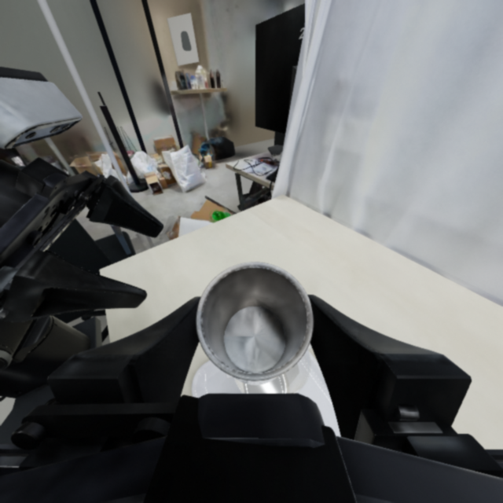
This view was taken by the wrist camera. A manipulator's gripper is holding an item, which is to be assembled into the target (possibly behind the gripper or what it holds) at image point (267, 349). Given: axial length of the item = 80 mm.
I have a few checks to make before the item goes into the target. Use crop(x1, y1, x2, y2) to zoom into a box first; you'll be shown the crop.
crop(140, 240, 360, 460)
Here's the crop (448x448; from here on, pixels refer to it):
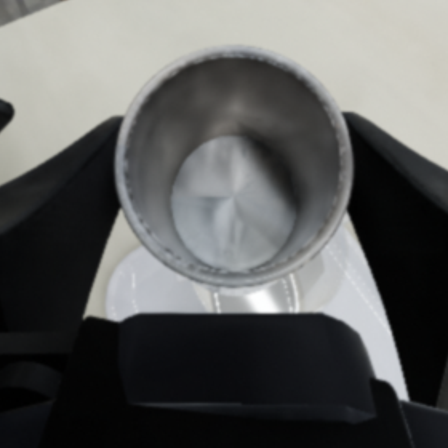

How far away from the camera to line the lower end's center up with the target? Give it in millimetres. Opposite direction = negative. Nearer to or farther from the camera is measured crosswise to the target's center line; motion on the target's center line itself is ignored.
-4.2

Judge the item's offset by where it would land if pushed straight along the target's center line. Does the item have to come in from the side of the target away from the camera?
Yes

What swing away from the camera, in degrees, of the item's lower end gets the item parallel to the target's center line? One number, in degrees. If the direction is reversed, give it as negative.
-7.9

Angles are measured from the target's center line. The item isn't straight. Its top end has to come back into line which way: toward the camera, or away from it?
away

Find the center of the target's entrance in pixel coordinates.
[260, 223]

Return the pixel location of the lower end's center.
[234, 203]

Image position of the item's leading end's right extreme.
[309, 209]

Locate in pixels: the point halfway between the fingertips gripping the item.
[233, 139]

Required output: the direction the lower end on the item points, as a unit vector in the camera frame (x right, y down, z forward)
[0.02, 0.62, 0.79]

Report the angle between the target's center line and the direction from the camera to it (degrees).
17.5

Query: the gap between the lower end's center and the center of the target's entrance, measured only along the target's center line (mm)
10.9

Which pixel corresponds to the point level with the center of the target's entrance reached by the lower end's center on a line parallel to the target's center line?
[234, 211]
